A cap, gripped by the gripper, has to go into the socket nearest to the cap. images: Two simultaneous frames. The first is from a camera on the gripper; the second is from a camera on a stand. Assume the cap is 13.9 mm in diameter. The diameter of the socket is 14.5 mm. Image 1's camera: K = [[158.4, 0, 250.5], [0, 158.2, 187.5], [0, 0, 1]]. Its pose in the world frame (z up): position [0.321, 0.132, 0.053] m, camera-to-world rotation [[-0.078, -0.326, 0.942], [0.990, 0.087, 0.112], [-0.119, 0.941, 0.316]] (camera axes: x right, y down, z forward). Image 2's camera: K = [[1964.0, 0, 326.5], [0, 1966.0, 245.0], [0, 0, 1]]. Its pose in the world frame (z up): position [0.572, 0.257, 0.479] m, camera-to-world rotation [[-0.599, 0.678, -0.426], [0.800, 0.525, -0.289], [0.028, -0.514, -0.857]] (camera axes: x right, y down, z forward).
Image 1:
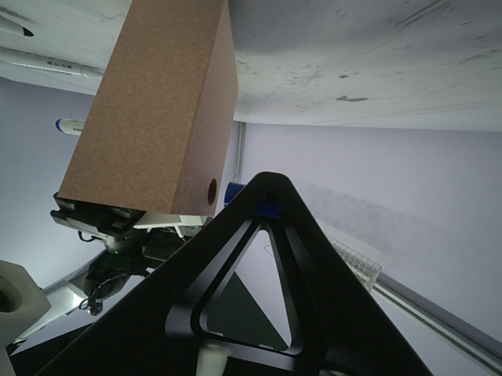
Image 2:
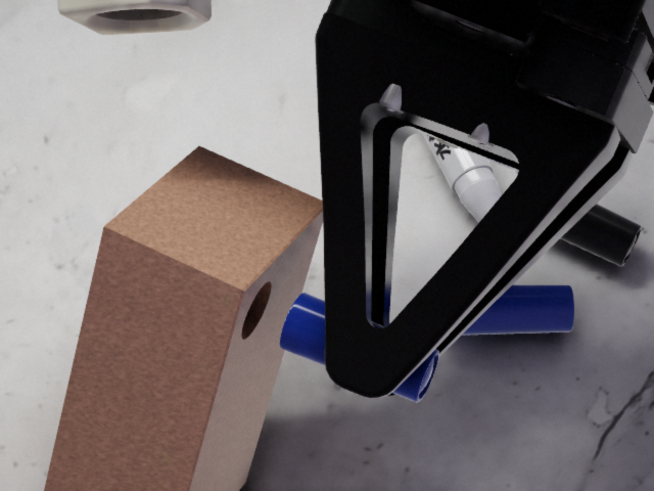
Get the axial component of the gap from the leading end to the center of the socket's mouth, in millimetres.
8.5

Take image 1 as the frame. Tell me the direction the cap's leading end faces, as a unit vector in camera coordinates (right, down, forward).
[-0.98, -0.19, 0.06]

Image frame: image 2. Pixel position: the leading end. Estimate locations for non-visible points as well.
(292, 320)

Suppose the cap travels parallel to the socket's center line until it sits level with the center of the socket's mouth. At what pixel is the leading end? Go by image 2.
(260, 305)

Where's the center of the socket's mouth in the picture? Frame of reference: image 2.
(256, 310)

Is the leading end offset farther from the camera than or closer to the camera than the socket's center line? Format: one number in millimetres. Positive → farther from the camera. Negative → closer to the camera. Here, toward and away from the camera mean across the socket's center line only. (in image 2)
1.2

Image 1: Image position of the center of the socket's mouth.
(212, 192)

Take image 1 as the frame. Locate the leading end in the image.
(227, 194)

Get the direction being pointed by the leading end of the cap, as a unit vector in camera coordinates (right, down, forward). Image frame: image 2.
[-0.90, -0.36, 0.24]

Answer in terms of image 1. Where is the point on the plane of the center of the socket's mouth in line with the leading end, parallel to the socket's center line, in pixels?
(211, 192)

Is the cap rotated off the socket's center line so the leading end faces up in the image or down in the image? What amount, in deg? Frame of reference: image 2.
2° down

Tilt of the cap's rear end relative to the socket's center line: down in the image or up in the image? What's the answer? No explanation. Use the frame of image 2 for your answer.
Up

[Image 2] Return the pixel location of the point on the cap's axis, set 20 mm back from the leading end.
(371, 353)

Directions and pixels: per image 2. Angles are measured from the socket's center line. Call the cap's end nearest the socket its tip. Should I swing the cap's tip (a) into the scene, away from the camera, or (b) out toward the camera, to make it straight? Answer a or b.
b
